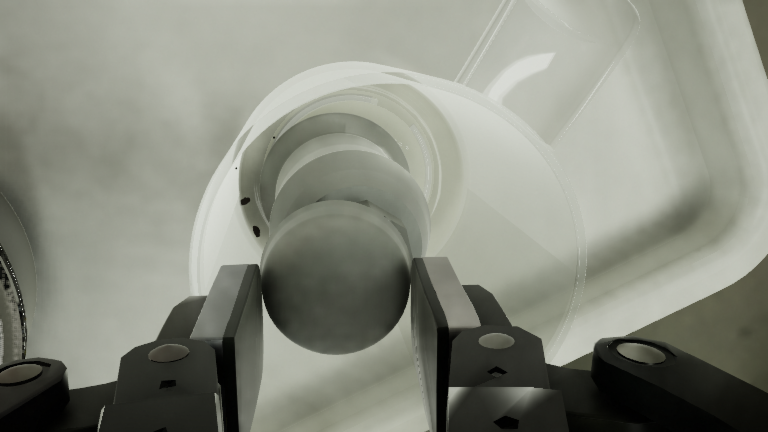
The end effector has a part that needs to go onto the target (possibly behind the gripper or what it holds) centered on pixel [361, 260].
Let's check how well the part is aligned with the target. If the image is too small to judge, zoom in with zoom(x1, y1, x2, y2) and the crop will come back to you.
zoom(210, 110, 510, 410)
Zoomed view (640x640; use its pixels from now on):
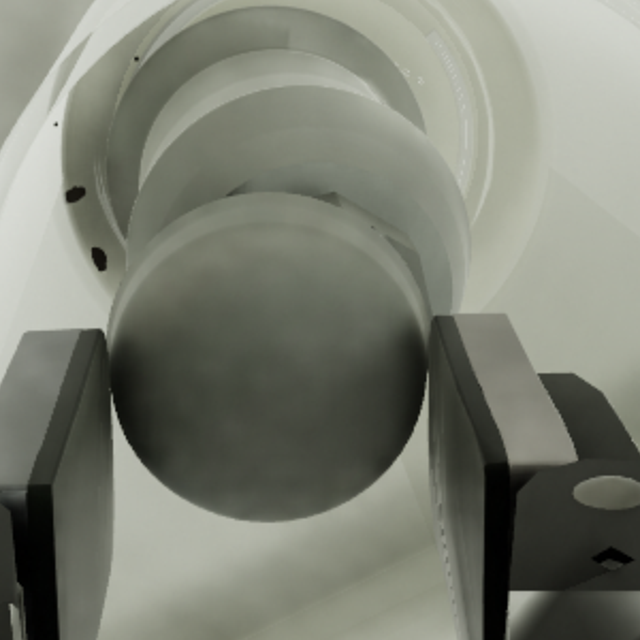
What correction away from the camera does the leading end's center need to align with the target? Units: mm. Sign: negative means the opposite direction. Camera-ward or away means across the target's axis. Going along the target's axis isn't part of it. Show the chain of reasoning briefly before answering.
Leading end at (269, 349), target at (323, 322)
Gap along the axis ≈ 17.2 mm
Pushed straight on, it lands at (254, 291)
Its miss has a component of 49.4 px closer to the camera
Scale that way ≈ 9.27 px/mm
Offset = 49.4 / 9.27 = 5.3 mm
So: 5.3
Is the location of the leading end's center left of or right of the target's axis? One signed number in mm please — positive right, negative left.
-5.8
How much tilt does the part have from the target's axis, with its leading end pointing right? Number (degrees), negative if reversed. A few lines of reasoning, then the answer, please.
Leading end at (269, 349)
10 mm back along its center line: (268, 387)
If it were straight, that would be at (278, 388)
The difference has a component of 9.1 px left
At about 11.6 px/mm, that's 9.1 / 11.6 = 0.8 mm
Its rear end leans asin(0.8 / 10) = 5° that way, so its leading end points right
So: 5
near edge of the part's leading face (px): (223, 198)
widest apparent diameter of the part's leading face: 324 px
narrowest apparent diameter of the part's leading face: 305 px
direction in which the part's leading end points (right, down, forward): [-0.05, -0.26, 0.96]
